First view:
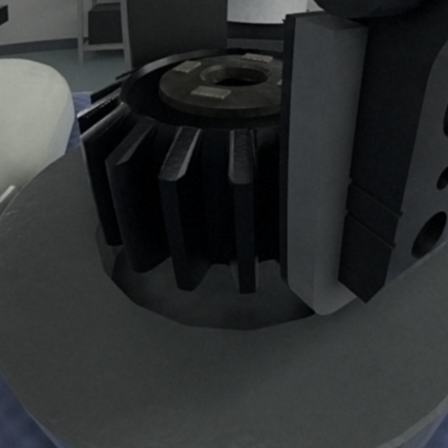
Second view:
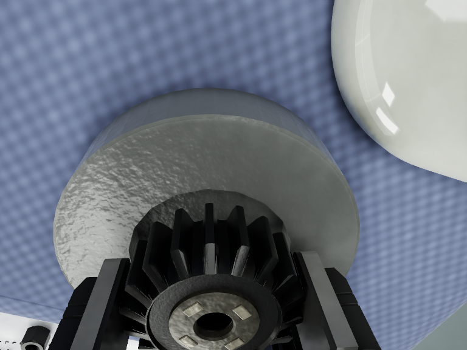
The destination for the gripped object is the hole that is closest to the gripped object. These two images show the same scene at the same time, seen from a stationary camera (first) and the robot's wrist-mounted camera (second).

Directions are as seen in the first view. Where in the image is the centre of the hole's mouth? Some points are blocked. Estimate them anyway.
(235, 216)

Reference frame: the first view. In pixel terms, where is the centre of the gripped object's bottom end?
(235, 191)

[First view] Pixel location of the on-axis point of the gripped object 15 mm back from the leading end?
(235, 117)

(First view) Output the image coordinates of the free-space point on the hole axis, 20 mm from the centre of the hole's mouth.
(238, 119)

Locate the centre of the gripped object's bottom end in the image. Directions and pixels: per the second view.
(213, 268)

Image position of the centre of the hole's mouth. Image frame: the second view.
(211, 255)

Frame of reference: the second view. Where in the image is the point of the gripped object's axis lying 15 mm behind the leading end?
(214, 304)

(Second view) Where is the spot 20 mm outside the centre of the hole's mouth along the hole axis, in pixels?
(211, 304)

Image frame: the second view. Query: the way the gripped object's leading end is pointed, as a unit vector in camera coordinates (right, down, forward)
[-0.07, -0.49, 0.87]

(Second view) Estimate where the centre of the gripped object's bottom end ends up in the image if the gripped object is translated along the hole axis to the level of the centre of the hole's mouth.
(212, 256)

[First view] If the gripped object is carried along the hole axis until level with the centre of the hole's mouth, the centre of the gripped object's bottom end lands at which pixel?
(235, 214)

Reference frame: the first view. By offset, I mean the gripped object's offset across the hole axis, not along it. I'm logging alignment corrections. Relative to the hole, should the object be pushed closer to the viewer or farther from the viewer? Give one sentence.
It should be pushed closer to the viewer.

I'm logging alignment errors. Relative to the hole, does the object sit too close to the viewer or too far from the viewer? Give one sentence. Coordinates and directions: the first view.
It sits too far from the viewer.

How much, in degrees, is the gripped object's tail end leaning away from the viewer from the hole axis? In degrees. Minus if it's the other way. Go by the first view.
-1

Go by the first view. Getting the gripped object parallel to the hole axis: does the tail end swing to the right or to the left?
Right

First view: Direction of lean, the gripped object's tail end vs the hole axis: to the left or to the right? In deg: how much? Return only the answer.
2° left

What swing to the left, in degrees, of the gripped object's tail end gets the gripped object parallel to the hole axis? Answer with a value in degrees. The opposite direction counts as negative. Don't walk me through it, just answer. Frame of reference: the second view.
0

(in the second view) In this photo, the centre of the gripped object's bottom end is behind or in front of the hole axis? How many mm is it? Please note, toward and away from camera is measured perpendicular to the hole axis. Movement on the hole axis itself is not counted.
0.4 mm behind
